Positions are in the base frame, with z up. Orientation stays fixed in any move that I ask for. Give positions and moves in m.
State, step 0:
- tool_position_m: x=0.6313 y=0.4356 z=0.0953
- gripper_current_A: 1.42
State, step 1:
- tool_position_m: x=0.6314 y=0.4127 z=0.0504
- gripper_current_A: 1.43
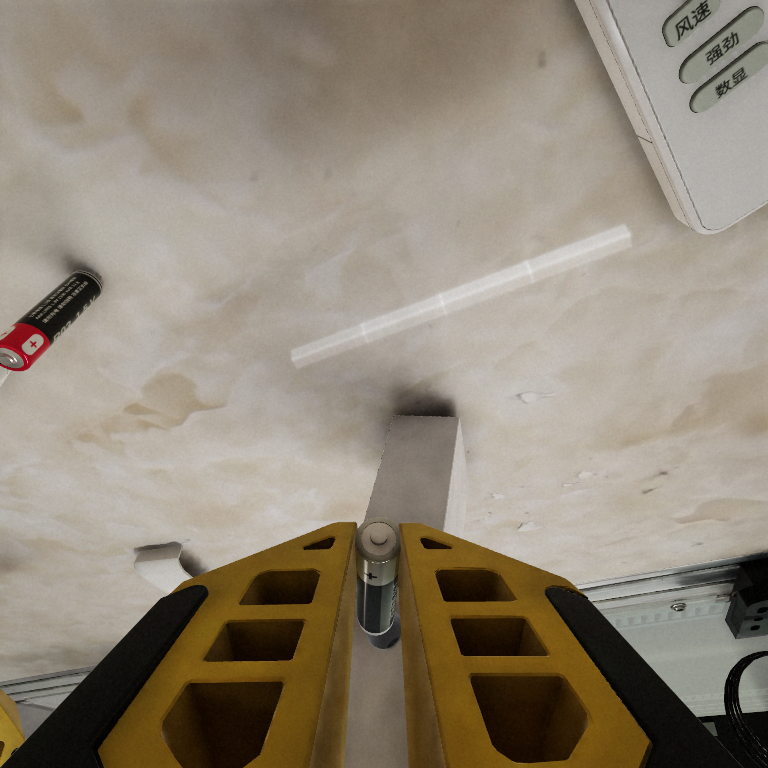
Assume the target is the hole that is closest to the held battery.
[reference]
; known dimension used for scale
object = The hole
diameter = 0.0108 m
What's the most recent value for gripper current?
1.43 A

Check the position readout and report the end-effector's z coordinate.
0.0504 m
